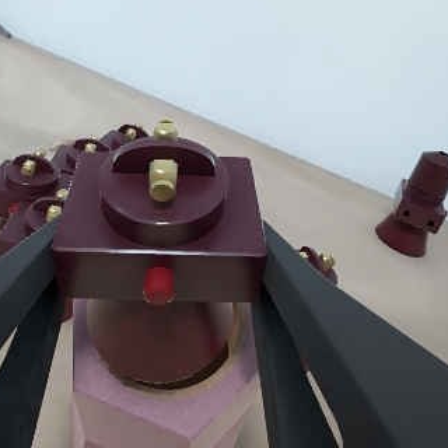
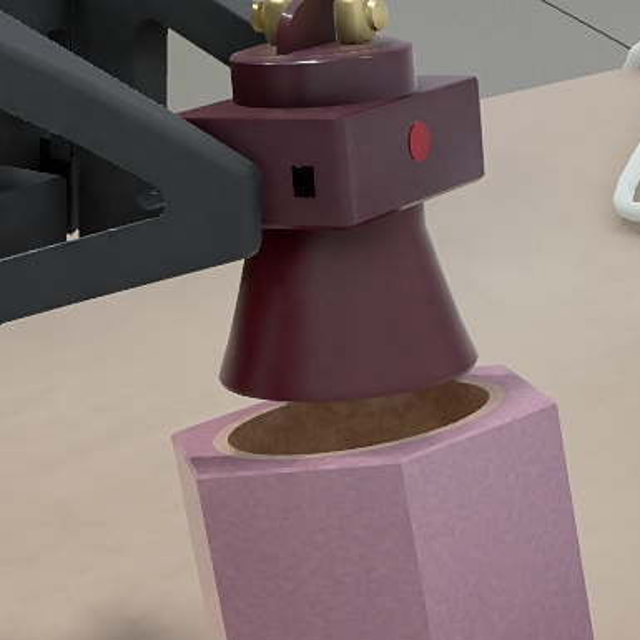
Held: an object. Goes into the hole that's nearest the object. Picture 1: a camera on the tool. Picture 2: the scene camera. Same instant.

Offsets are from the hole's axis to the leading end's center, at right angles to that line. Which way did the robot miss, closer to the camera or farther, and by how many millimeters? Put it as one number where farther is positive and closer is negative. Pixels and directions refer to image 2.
+3.8 mm
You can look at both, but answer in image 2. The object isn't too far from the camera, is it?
Yes, it is.
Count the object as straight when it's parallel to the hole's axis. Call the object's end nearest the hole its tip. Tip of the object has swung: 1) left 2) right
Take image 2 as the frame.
1
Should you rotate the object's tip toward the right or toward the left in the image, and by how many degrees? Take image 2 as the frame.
Toward the right, 5°
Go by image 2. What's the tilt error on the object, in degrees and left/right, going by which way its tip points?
5° left
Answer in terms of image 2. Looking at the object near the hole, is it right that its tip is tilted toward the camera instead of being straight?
No
